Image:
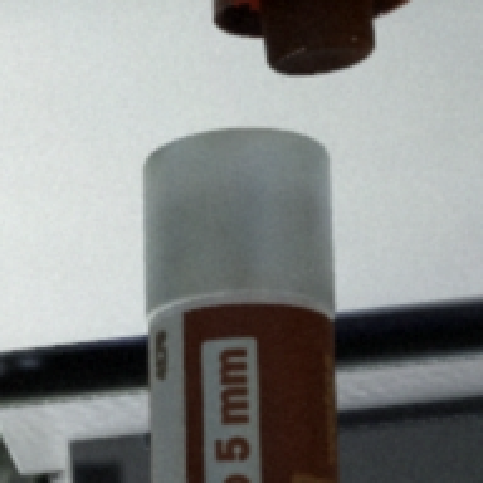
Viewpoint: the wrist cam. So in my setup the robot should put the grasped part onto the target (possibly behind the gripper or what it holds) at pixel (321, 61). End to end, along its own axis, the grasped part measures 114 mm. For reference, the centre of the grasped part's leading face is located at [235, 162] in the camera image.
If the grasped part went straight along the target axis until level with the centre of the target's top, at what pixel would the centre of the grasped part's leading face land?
[227, 87]
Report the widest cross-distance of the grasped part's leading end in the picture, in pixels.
187 px
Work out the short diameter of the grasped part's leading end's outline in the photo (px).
70 px
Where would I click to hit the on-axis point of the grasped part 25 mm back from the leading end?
[242, 414]
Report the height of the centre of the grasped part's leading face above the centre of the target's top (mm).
7.4 mm
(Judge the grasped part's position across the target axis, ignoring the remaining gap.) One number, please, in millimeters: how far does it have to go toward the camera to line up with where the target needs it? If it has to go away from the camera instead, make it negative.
+3.7 mm
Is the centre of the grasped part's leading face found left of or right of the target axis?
Left
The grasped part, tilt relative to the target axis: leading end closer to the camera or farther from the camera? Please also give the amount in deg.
Farther, 9°
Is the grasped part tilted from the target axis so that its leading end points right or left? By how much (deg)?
Right, 4°
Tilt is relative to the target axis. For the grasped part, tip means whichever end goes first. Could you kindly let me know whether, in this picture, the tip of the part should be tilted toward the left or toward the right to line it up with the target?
The tip should be tilted toward the left.
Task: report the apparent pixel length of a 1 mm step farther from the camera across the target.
3.0
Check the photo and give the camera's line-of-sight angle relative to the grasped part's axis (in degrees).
68°
